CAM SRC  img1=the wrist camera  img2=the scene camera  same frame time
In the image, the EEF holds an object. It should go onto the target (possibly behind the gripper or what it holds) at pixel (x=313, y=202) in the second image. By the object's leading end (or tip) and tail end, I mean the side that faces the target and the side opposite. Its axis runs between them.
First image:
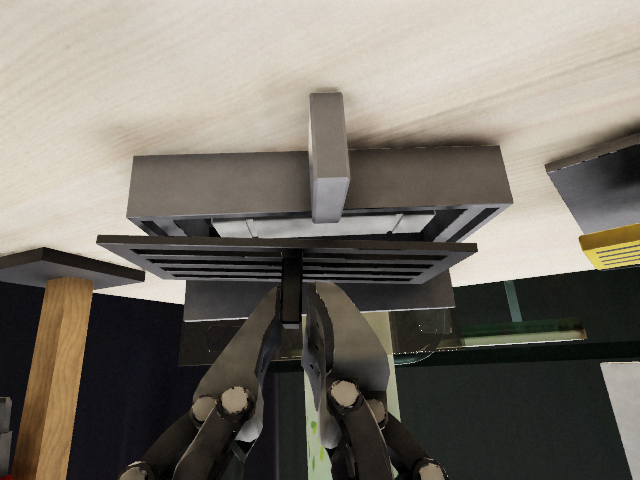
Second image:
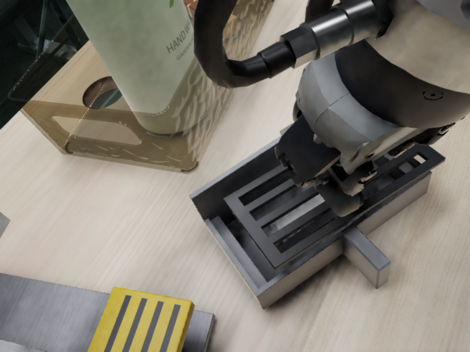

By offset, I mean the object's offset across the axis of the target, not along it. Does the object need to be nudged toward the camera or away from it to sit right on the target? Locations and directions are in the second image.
Toward it
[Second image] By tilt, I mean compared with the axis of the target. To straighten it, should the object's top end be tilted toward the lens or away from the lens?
Toward the lens, 3 degrees.
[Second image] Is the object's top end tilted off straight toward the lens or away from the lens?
Away from the lens, 3 degrees.
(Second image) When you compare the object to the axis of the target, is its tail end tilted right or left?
right
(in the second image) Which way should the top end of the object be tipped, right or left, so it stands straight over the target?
It should be tipped left.
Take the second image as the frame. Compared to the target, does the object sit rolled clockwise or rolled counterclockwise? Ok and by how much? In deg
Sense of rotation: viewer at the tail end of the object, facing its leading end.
1° clockwise
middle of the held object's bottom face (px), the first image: (293, 260)
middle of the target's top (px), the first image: (324, 228)
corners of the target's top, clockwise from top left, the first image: (252, 222), (397, 216), (386, 234), (259, 239)
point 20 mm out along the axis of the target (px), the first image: (327, 272)
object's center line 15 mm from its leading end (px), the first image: (292, 295)
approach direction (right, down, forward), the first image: [-0.06, -0.95, 0.31]
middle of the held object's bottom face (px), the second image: (332, 181)
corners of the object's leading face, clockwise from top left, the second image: (223, 201), (377, 110), (444, 161), (275, 271)
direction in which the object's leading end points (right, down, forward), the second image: [0.18, 0.61, 0.77]
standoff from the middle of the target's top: 0.0149 m
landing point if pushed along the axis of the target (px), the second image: (332, 193)
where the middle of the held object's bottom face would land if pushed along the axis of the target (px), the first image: (292, 227)
